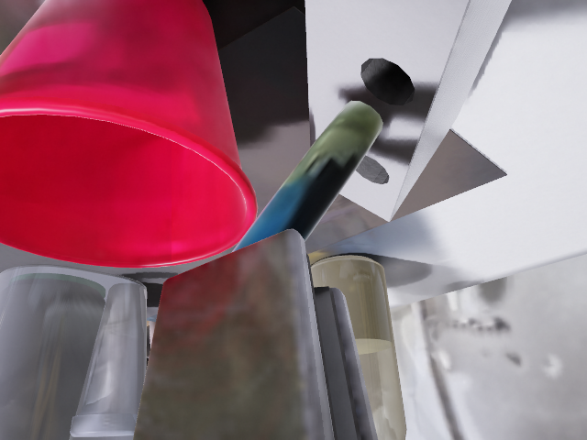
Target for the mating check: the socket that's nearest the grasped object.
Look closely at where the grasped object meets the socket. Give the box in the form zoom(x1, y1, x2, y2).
zoom(250, 30, 480, 260)
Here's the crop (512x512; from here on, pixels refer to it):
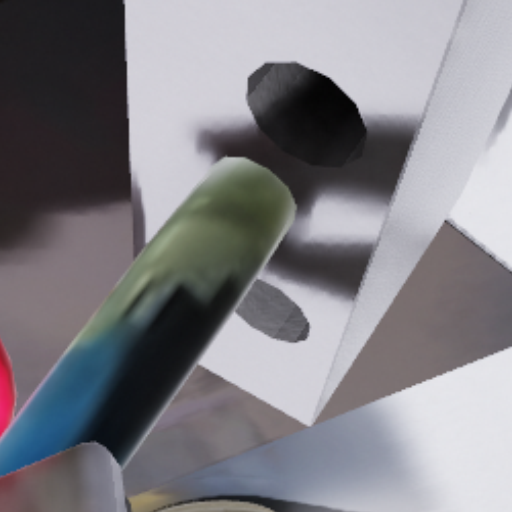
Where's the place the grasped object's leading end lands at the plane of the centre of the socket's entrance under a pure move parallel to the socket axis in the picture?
(287, 146)
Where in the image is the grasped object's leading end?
(253, 192)
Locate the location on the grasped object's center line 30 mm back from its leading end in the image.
(82, 424)
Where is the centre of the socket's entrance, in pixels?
(304, 116)
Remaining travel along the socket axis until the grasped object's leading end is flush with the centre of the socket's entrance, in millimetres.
6.7 mm
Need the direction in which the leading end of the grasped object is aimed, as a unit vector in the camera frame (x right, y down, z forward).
[0.56, -0.77, 0.31]
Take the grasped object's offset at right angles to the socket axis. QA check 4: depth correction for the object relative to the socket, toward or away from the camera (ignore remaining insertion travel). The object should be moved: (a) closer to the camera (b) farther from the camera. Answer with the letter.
a
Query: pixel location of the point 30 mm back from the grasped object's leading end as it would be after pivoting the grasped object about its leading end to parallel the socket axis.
(81, 425)
